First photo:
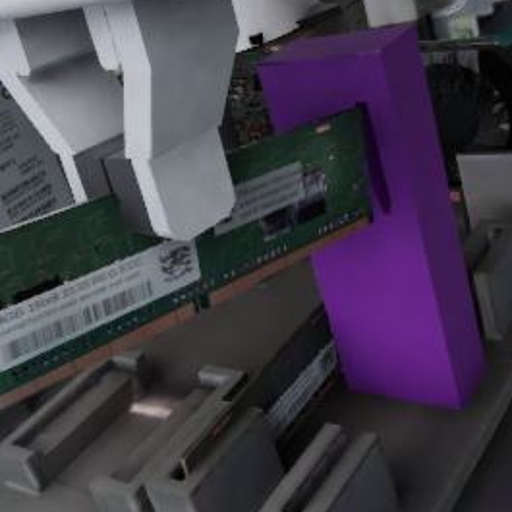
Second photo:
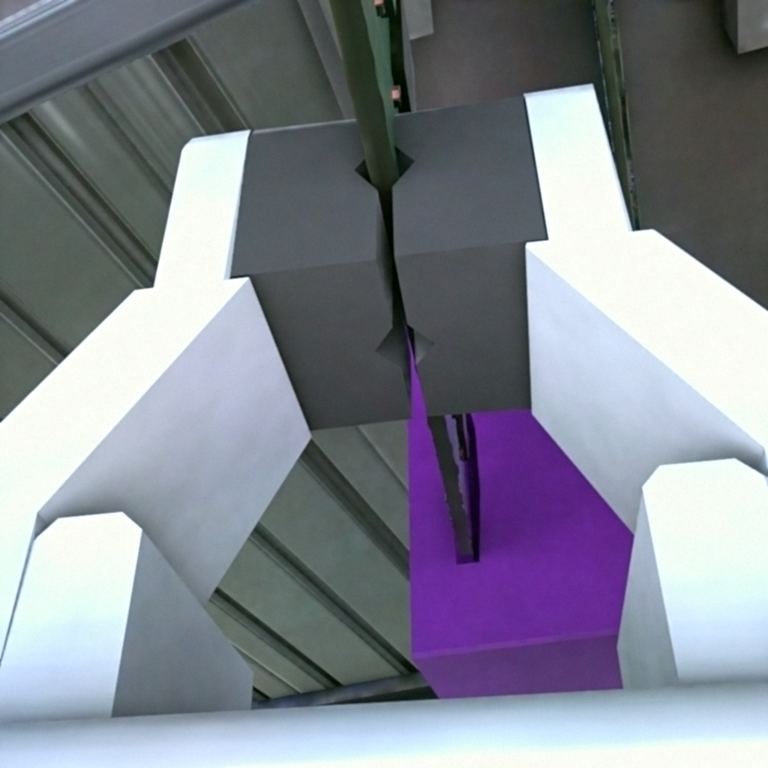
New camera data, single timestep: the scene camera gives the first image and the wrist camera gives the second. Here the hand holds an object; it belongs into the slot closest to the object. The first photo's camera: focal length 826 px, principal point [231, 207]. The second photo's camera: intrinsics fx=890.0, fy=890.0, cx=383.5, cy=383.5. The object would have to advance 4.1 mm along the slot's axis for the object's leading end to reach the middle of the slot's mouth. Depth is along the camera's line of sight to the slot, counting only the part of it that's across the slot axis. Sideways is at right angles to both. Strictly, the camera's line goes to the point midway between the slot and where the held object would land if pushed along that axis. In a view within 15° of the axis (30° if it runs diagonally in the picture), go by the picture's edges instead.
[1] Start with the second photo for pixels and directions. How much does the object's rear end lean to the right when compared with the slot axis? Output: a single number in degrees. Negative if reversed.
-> 5.3
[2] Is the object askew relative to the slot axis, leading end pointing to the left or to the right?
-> left
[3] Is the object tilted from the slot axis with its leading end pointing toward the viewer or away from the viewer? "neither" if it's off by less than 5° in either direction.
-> away
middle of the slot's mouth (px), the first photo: [373, 159]
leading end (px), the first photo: [365, 165]
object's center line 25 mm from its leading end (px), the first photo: [301, 192]
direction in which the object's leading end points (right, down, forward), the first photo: [0.72, -0.29, 0.63]
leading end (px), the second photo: [458, 456]
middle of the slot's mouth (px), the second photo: [464, 468]
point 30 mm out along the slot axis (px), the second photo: [410, 342]
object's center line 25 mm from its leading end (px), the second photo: [443, 372]
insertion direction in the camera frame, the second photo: [0.30, 0.61, 0.73]
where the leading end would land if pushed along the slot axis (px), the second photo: [465, 470]
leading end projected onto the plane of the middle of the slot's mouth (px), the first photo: [372, 158]
